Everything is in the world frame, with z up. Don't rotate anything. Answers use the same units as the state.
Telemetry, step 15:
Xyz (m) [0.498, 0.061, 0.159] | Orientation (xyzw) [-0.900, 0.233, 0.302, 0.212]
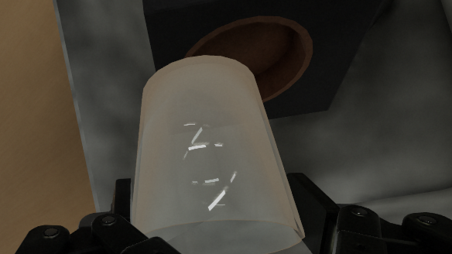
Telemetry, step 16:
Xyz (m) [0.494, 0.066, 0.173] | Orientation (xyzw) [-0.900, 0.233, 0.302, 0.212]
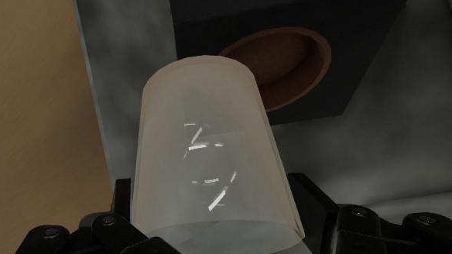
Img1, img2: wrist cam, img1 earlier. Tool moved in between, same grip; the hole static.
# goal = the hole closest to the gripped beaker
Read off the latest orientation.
[-0.900, 0.233, 0.302, 0.212]
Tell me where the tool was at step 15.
[0.498, 0.061, 0.159]
